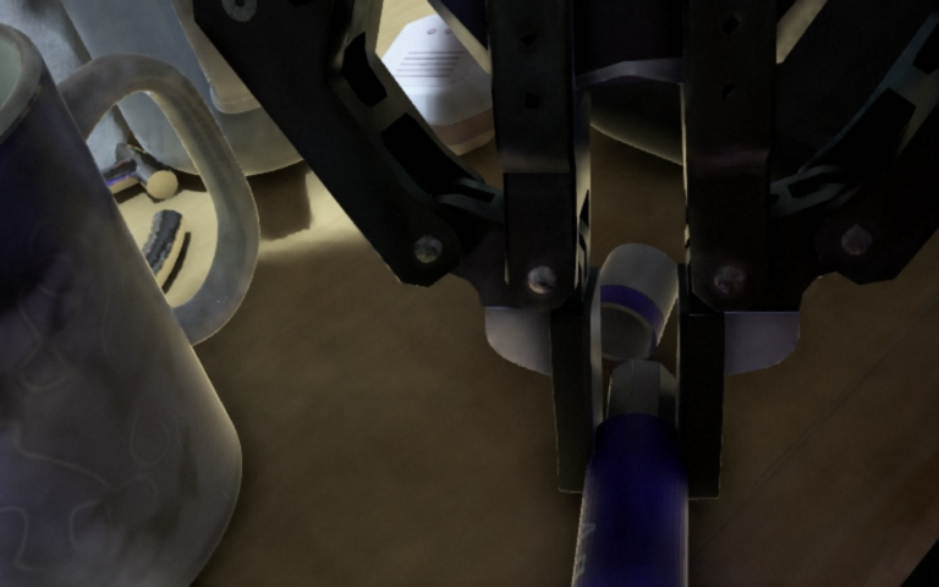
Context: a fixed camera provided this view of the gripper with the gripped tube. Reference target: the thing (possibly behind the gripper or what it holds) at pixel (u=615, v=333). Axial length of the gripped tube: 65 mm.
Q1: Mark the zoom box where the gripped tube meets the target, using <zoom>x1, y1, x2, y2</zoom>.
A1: <zoom>530, 257, 860, 587</zoom>
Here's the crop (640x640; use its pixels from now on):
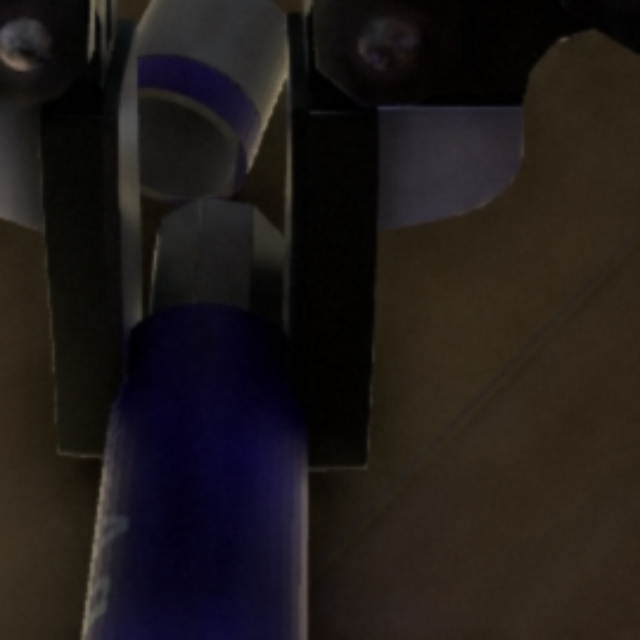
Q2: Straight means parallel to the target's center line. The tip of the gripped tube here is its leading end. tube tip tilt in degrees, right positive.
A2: -11
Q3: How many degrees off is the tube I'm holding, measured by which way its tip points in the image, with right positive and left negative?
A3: -11°
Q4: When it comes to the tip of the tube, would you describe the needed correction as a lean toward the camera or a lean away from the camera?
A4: Toward
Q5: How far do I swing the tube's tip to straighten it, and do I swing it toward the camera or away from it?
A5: 12°, toward the camera
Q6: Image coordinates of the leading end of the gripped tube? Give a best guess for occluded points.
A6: (218, 246)
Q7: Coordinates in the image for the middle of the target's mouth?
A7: (167, 148)
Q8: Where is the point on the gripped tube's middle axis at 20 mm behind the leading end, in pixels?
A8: (208, 386)
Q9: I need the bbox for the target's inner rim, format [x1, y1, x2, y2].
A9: [102, 97, 235, 197]
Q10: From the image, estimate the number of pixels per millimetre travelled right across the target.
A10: 9.3
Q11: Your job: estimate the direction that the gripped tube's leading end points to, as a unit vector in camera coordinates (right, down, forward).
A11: [0.20, -0.58, 0.79]
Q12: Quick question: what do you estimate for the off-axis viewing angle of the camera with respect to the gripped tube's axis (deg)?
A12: 42 deg
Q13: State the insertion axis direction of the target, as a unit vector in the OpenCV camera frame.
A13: [0.42, -0.66, 0.62]
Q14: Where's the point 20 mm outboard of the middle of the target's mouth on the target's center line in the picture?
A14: (105, 283)
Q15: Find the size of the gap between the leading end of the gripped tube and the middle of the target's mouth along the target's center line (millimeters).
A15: 10.1 mm
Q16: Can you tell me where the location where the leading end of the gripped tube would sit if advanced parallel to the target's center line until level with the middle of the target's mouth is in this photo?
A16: (246, 178)
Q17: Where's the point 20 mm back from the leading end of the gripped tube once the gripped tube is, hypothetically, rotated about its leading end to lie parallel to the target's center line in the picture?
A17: (157, 395)
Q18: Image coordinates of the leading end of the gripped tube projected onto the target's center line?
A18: (137, 214)
